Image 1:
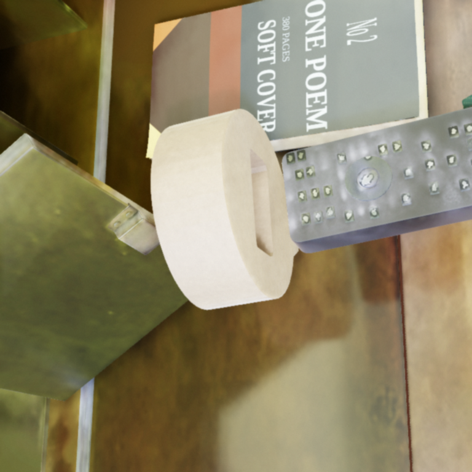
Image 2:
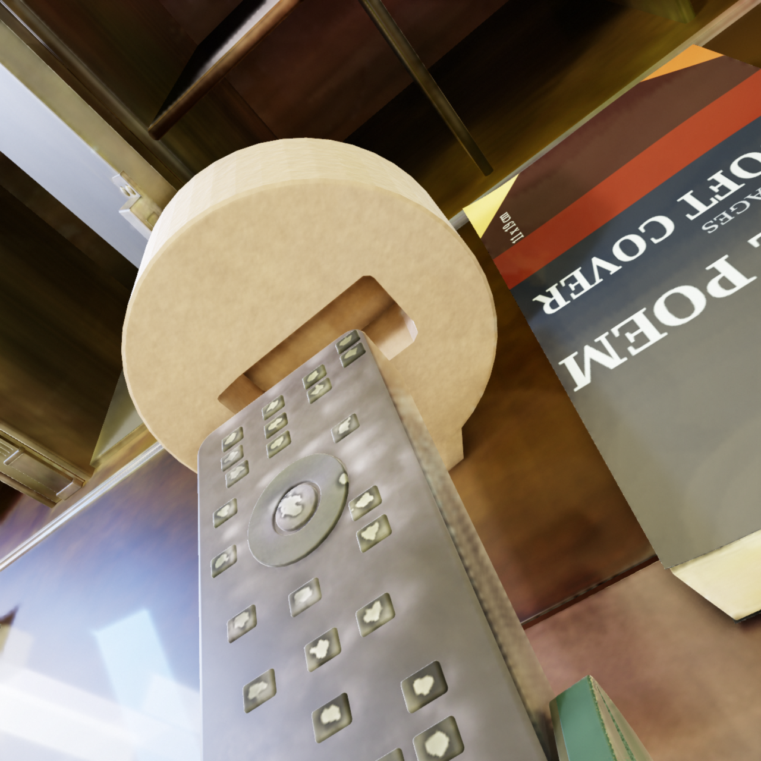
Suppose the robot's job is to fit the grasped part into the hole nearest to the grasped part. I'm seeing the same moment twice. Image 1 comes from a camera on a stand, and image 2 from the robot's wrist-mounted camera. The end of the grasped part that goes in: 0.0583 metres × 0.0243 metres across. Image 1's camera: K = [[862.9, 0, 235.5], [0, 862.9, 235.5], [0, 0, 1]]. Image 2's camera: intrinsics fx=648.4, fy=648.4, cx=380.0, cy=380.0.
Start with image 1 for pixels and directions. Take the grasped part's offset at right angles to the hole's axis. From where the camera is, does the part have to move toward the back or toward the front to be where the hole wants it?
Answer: back
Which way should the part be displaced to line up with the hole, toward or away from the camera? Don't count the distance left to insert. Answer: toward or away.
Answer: away
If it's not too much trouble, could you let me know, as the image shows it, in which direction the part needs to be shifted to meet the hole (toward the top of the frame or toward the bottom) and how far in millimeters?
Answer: Toward the top of the frame, 4.4 mm
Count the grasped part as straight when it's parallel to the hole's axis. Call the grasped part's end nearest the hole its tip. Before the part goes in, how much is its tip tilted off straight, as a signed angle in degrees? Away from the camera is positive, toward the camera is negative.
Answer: -3°
